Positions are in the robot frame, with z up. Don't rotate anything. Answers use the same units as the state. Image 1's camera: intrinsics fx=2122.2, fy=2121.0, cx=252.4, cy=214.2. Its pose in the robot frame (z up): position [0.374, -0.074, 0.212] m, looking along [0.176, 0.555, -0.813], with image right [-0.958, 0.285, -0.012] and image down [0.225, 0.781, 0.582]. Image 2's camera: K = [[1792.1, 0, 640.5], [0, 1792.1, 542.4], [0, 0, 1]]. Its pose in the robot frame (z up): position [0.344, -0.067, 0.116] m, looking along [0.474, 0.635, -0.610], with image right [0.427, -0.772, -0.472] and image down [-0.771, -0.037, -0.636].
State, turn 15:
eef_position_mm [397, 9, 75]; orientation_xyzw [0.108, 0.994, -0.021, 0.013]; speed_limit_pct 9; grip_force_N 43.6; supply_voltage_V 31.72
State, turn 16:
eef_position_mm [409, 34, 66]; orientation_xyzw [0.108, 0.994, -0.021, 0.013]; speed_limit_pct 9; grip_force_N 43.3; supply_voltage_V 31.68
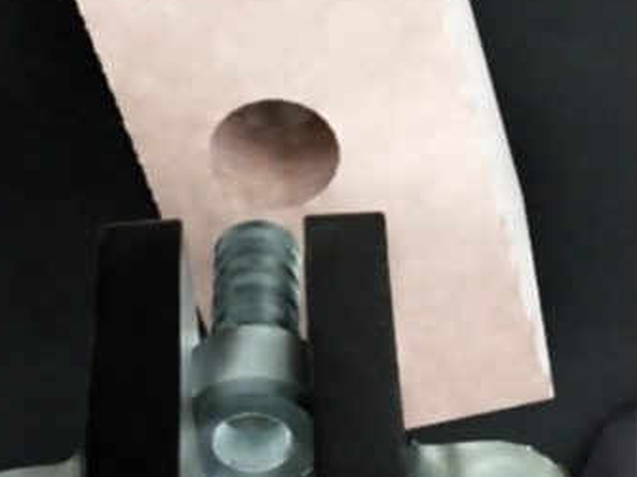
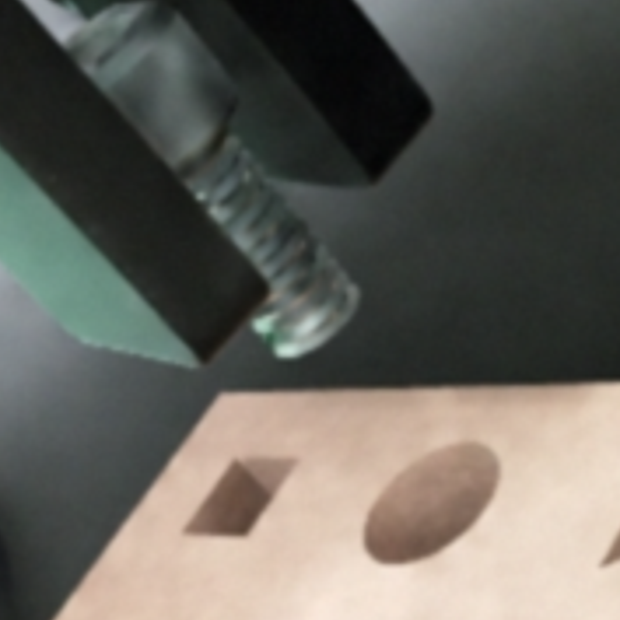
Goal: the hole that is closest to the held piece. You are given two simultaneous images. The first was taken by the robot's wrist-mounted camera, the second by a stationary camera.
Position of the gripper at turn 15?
[397, 9, 75]
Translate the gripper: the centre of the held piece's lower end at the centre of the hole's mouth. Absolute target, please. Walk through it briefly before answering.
Now at [409, 34, 66]
Move by [-1, 3, -20]
x: 409 - 1 = 408
y: 34 + 3 = 37
z: 66 - 20 = 46
Answer: [408, 37, 46]
